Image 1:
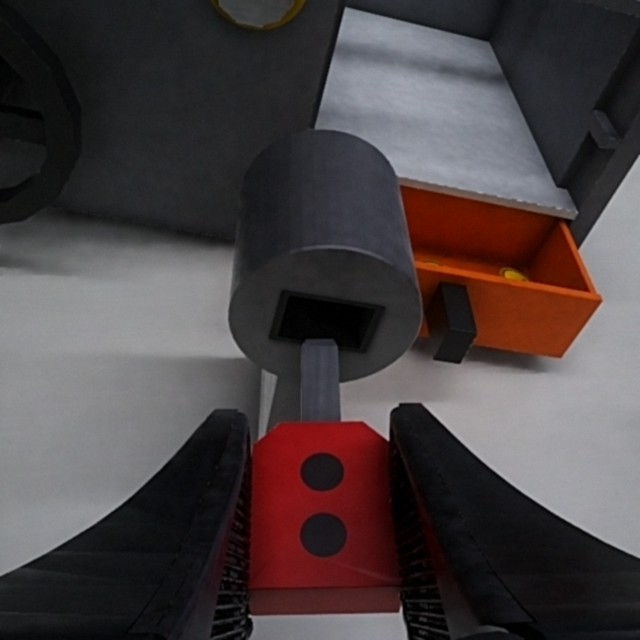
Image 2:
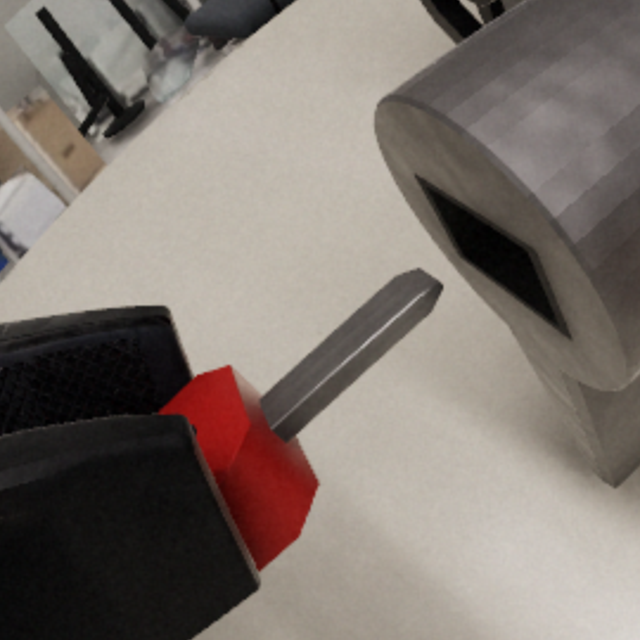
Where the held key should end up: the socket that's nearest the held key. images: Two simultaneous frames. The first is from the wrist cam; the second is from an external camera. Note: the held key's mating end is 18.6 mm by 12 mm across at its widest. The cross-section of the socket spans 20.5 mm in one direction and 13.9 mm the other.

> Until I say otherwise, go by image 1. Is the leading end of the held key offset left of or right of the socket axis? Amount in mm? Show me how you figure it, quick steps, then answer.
Leading end at [319, 340], socket at [325, 323]
Gap along the axis ≈ 7.3 mm
Pushed straight in, it lands at [318, 317]
Its miss has a component of 6.8 px left
Scale that way ≈ 4.27 px/mm
Offset = 6.8 / 4.27 = 1.6 mm
=> left, 1.6 mm

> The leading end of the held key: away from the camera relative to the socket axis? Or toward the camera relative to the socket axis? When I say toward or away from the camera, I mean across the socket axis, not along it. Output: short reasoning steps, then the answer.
Image 1: leading end at [319, 340], socket at [325, 323]
Image 2: leading end at [431, 276], socket at [490, 253]
Let g be the gap along the axis, d the offset away from image 1's camera, and s the offset to the right in image 1
s ≈ -1.6 mm
In image 1 it looks 3.8 mm out along the axis: 0.71 g + 0.7 d + 0.01 s = 3.8
In image 2 it looks -2.5 mm across the axis (down is positive): 0.88 d + 0.48 s = -2.5
Solving: g = 7.3 mm, d = -2.0 mm
=> toward

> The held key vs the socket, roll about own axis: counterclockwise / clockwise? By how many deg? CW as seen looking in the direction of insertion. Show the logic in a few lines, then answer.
Across its leading end, its midline runs from [303, 340] to [335, 339]
Matched to the socket, that would run from [304, 337] to [334, 342]
So it's rolled about 14° counterclockwise
=> counterclockwise, 14 degrees

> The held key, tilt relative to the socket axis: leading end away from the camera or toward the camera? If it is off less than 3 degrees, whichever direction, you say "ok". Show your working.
If it were straight, the held key would be seen about 47° from end-on
It's seen about 49° from end-on
Its back end leans 49 - 47 = 2° away from the camera, so its leading end points toward the camera
=> ok

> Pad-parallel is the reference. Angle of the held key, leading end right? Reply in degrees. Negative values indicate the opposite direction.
0
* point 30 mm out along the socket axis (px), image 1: [330, 427]
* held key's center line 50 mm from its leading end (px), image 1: [323, 555]
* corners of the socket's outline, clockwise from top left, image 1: [289, 295], [376, 309], [359, 348], [277, 336]
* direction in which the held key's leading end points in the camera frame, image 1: [-0.02, -0.73, 0.68]
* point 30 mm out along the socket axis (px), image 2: [302, 416]
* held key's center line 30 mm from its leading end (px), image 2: [248, 442]
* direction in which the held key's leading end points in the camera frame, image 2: [0.73, -0.67, 0.13]
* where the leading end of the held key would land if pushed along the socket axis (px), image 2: [476, 238]

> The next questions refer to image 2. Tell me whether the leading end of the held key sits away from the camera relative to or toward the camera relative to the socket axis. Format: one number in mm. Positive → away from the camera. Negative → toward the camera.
0.5

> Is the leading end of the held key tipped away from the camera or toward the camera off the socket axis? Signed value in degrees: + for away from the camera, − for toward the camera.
-1
